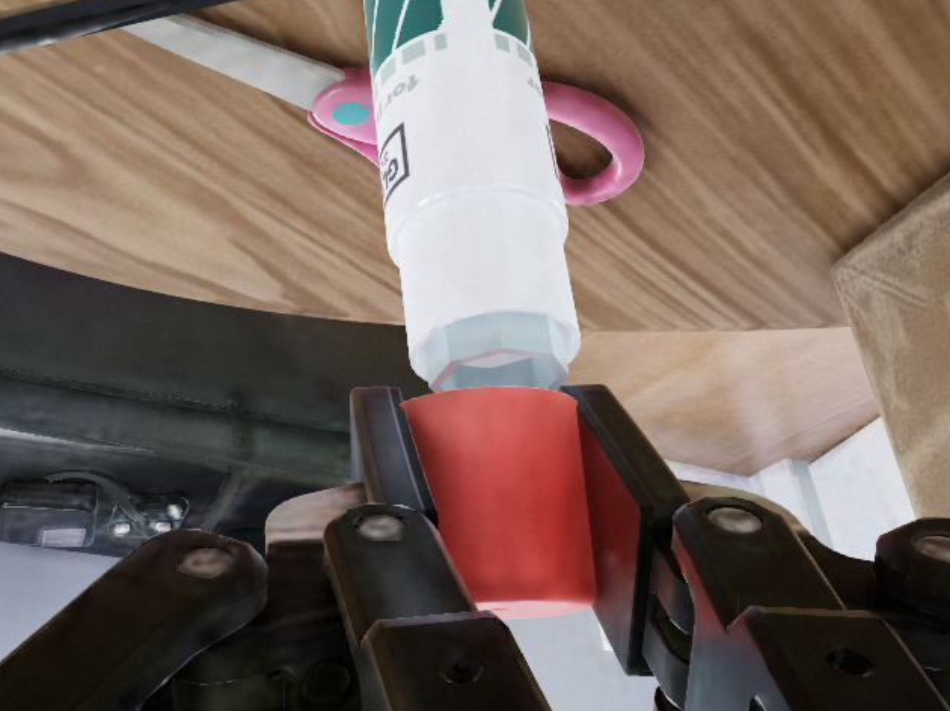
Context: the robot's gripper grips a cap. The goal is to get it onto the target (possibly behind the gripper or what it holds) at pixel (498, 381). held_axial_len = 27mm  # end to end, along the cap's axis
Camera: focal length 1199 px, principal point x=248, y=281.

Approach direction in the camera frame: [-0.02, -0.84, 0.54]
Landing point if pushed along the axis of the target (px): x=478, y=393
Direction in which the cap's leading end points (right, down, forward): [-0.02, -0.93, 0.36]
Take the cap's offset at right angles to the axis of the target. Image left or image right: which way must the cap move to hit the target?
Image right
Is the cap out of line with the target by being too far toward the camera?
No
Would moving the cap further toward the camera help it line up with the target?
Yes
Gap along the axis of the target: 3 mm
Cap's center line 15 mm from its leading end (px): x=490, y=521
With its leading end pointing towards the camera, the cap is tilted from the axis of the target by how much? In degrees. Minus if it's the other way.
11
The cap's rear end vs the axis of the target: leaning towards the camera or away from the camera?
Away
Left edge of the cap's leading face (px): x=384, y=419
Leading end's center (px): x=480, y=412
